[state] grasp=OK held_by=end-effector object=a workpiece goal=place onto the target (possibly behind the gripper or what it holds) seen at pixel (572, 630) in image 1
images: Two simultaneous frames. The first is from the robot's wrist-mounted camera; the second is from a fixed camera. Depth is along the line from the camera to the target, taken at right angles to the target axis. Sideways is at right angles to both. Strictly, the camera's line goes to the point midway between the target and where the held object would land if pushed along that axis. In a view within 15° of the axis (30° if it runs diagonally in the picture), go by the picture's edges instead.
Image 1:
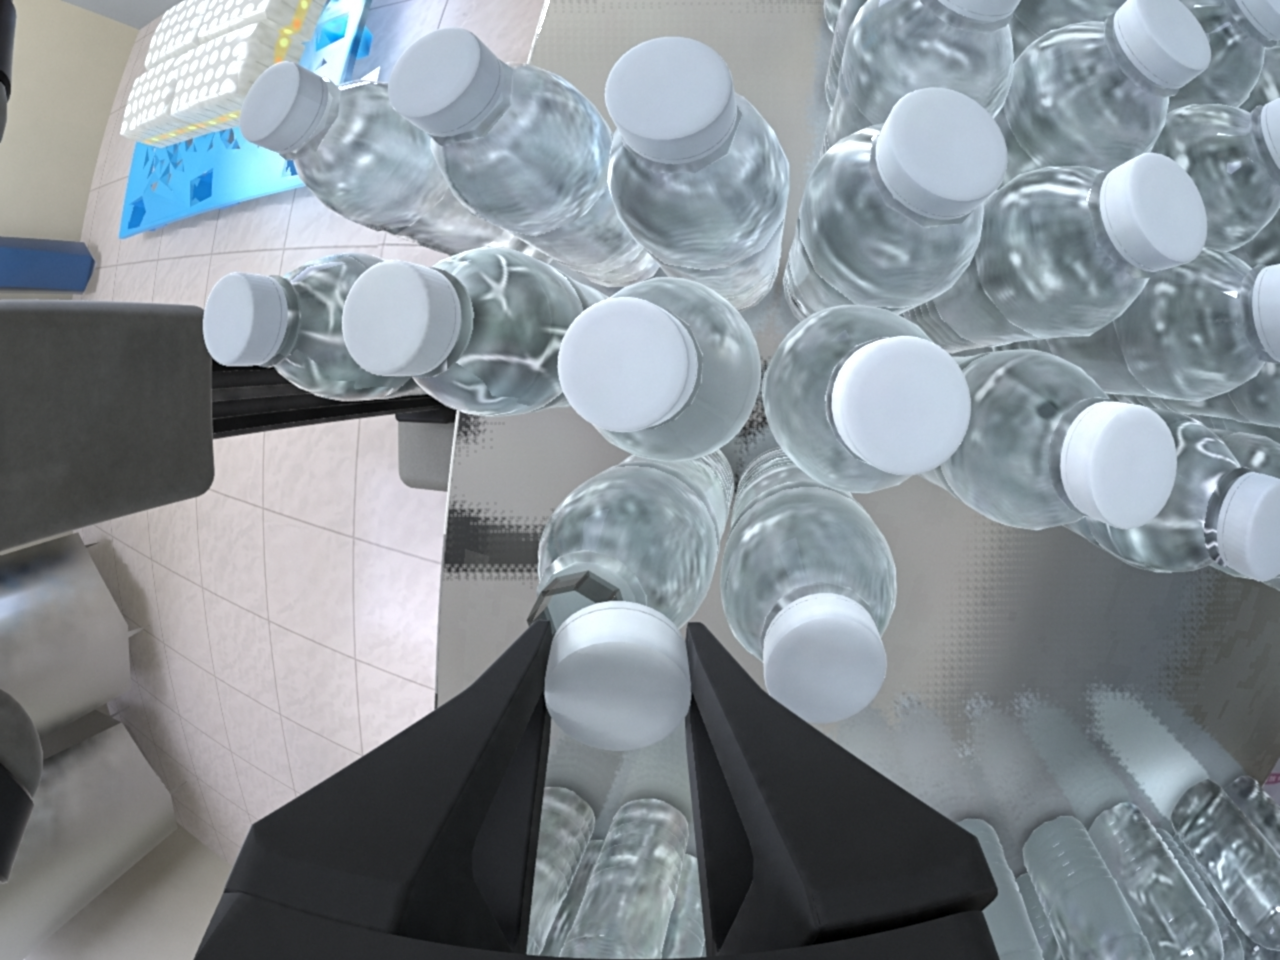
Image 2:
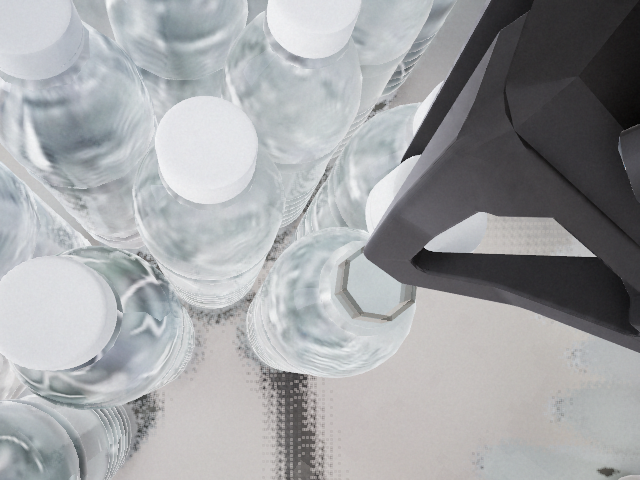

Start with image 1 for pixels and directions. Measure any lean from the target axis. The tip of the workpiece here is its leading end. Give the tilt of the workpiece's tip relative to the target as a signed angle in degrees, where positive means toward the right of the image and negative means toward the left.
-13°
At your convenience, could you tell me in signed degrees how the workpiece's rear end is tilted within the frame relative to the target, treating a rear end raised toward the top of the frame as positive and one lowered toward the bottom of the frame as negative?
-8°
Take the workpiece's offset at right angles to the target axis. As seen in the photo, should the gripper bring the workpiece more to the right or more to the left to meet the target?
It should bring it more to the left.
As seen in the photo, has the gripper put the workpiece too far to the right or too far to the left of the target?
It has put it too far to the right.
